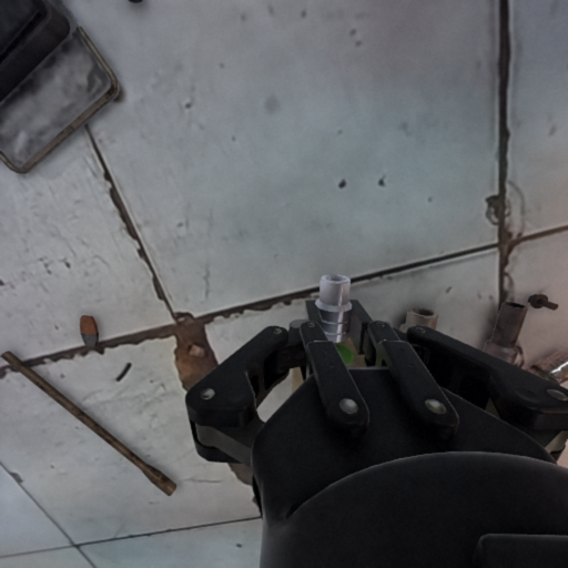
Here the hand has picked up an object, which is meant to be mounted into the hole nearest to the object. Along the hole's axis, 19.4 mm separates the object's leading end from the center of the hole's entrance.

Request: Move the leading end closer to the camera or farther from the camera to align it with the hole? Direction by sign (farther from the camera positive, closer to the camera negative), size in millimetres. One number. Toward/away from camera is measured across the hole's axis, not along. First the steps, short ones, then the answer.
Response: Leading end at [331, 333], hole at [335, 353]
Gap along the axis ≈ 19.4 mm
Pushed straight in, it lands at [329, 356]
Its miss has a component of 3.2 px closer to the camera
Scale that way ≈ 0.76 px/mm
Offset = 3.2 / 0.76 = 4.2 mm
=> 4.2

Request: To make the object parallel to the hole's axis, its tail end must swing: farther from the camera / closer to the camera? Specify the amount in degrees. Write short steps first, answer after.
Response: If it were straight, the object would be seen about 61° from end-on
It's seen about 60° from end-on
Its tail end leans 61 - 60 = 1° closer to the camera, so its leading end points farther from the camera
=> farther, 1°

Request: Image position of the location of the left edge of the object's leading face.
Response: [313, 331]

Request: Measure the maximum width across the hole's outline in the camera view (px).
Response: 36 px

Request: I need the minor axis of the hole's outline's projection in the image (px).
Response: 20 px

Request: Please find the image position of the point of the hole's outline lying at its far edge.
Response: [335, 344]

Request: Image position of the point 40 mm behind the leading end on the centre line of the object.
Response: [335, 281]

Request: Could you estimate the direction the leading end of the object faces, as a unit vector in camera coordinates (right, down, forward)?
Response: [0.00, 0.95, 0.31]
